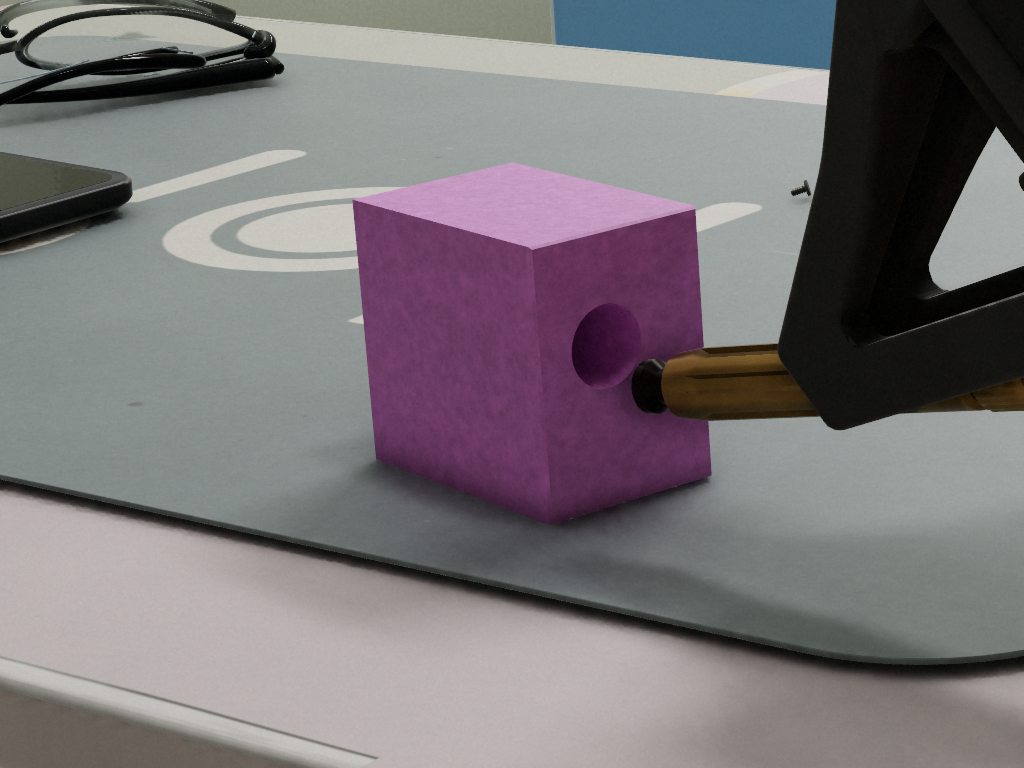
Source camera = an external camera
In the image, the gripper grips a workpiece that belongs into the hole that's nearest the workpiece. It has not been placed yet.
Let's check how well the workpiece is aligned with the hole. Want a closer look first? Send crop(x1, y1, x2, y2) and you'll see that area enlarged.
crop(510, 220, 830, 540)
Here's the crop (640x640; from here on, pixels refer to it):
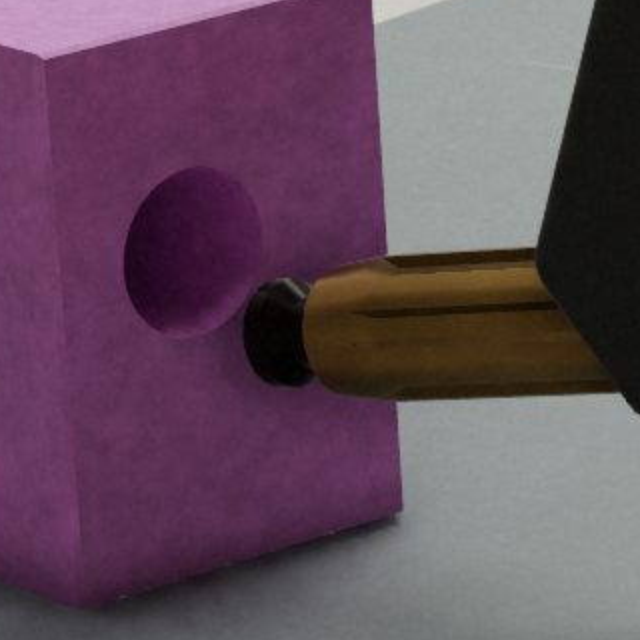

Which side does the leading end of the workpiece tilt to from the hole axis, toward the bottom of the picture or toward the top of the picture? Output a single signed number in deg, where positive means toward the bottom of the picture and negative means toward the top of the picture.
14

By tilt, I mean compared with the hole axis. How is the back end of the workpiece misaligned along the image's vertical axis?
Tilted up

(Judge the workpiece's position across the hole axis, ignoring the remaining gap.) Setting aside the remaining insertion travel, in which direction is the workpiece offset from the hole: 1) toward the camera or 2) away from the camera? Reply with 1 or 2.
2

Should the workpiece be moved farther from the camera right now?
No

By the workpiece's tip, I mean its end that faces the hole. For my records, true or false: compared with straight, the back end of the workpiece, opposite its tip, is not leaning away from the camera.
False

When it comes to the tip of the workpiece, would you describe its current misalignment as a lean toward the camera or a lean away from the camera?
Toward

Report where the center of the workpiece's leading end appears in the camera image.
[277, 333]

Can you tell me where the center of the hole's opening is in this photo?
[193, 252]

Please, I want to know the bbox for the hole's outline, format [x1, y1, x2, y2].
[123, 166, 262, 337]

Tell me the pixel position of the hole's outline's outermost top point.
[218, 168]

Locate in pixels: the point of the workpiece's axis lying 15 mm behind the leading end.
[430, 326]

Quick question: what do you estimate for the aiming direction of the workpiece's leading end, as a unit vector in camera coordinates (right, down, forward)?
[-0.69, 0.04, 0.72]

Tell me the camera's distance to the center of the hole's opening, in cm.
48.5 cm

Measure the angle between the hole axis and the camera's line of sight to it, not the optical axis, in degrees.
39

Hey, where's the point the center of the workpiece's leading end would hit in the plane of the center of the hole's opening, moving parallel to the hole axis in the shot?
[205, 311]

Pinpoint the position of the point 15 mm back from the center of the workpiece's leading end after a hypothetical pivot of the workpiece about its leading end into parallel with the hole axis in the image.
[406, 374]

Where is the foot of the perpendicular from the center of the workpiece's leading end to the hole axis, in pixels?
[265, 274]
